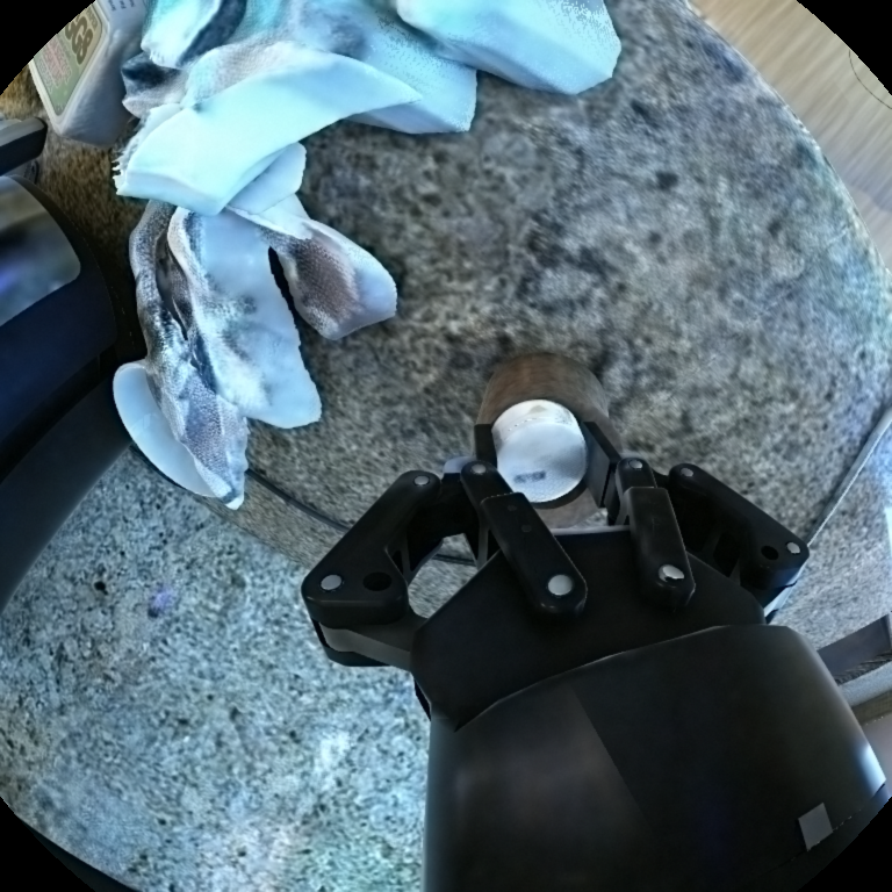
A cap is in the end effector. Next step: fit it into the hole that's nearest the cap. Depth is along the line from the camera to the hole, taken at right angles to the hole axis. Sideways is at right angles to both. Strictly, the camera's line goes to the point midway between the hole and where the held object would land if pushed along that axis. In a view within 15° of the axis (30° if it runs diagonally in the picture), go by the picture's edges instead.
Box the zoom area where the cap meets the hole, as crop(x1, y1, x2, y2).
crop(370, 320, 670, 620)
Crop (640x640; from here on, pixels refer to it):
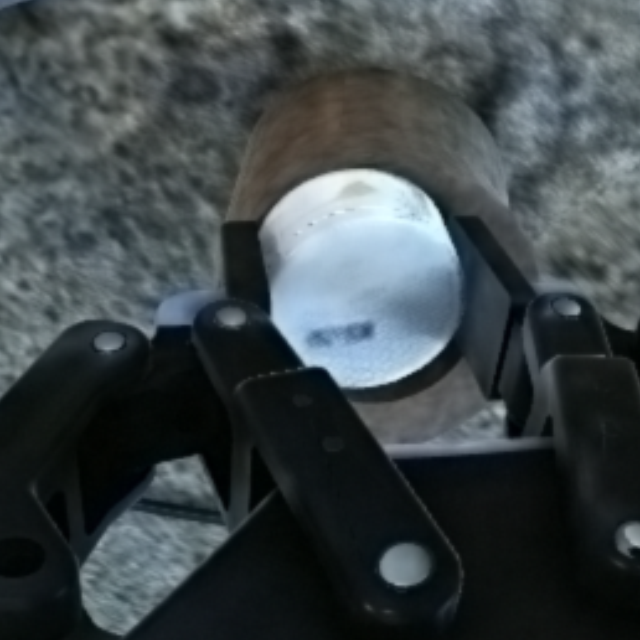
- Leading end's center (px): x=350, y=256
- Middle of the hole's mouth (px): x=382, y=323
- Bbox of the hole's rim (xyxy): [284, 233, 477, 403]
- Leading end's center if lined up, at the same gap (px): x=384, y=329
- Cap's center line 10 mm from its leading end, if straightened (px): x=357, y=279
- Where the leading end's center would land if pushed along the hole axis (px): x=349, y=251
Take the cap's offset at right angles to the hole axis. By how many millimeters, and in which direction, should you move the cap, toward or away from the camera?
19.5 mm away from the camera
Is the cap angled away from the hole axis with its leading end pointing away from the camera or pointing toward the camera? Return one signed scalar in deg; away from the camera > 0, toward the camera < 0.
-6.2
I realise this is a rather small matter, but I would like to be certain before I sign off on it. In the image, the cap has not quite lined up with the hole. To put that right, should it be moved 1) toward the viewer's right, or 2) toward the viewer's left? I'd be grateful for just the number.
1
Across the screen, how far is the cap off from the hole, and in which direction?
2.5 mm to the left
